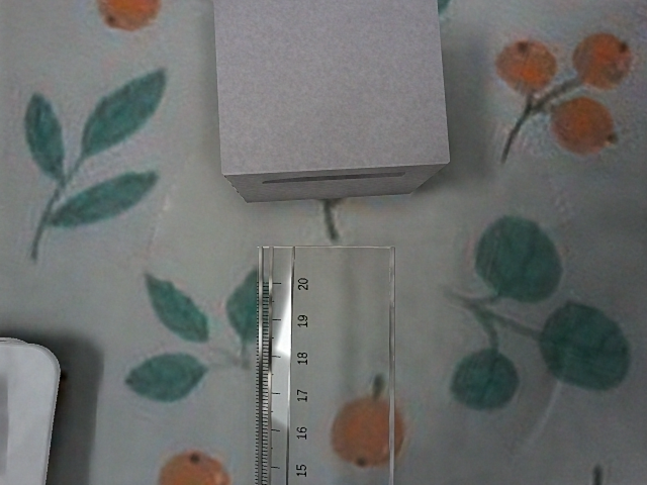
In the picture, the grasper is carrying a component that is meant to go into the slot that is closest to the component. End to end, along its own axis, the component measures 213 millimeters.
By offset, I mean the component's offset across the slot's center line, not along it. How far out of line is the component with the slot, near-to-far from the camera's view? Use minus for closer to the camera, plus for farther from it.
-8 mm

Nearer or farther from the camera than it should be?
nearer

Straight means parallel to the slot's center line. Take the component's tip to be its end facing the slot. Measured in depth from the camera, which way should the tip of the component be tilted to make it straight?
Away from the camera

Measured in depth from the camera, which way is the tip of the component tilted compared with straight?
Toward the camera

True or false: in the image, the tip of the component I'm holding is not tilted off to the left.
True

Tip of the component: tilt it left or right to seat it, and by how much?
Left by 4°

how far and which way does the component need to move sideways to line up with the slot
4 mm right

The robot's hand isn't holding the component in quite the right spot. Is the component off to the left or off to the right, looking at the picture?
It's off to the left.
